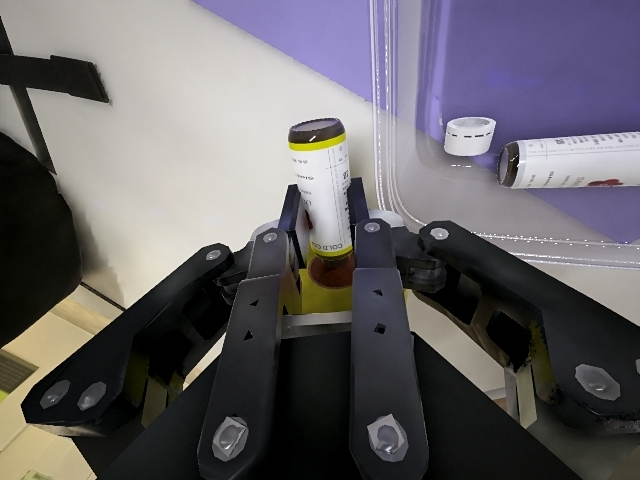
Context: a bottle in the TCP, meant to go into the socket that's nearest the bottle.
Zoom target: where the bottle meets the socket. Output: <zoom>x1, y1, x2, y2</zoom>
<zoom>230, 110, 460, 340</zoom>
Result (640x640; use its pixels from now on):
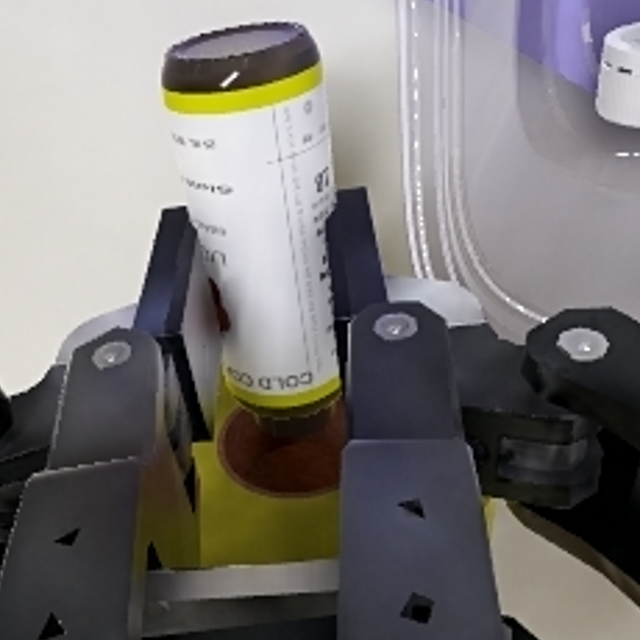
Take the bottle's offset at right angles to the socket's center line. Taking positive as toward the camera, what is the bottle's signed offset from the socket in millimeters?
-4 mm
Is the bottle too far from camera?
Yes
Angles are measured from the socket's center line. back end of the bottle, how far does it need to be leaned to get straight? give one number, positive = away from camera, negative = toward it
-2°
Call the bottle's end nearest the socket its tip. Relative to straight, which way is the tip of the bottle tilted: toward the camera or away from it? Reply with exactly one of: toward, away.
toward
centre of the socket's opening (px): (297, 436)
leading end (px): (294, 411)
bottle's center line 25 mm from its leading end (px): (277, 304)
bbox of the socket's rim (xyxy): [223, 388, 373, 493]
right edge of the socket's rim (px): (372, 426)
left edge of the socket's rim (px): (223, 446)
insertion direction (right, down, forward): [0.14, 0.79, 0.60]
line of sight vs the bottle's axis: 51°
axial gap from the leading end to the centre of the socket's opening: 3 mm
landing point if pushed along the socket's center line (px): (296, 422)
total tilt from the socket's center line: 2°
